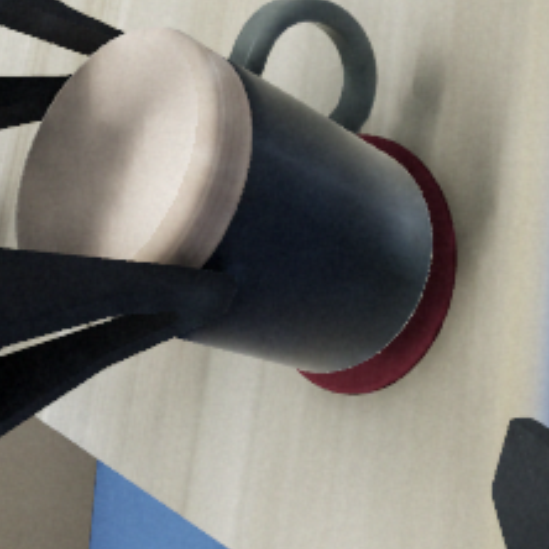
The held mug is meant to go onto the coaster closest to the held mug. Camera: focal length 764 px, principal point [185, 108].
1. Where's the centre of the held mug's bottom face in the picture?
[328, 254]
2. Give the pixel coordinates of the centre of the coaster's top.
[342, 258]
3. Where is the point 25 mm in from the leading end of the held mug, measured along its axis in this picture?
[285, 235]
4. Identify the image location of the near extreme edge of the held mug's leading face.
[432, 277]
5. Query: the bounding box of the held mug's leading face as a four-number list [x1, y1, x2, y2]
[240, 147, 433, 372]
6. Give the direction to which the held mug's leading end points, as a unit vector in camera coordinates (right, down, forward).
[0.68, 0.37, 0.63]
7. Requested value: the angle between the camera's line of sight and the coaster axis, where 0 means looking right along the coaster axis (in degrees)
44
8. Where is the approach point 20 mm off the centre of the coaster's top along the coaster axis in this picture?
[303, 250]
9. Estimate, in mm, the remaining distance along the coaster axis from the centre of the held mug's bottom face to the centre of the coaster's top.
15 mm
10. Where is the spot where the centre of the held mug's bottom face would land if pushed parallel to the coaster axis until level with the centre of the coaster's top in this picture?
[358, 260]
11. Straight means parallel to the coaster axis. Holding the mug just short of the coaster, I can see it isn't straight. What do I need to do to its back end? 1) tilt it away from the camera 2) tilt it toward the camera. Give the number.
1
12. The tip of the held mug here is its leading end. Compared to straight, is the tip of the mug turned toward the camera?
No
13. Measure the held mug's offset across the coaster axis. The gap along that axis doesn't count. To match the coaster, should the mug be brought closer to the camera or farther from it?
Farther
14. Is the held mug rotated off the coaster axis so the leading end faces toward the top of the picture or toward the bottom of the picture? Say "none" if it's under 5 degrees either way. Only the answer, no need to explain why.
Down
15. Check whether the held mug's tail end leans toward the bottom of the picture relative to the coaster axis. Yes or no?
No
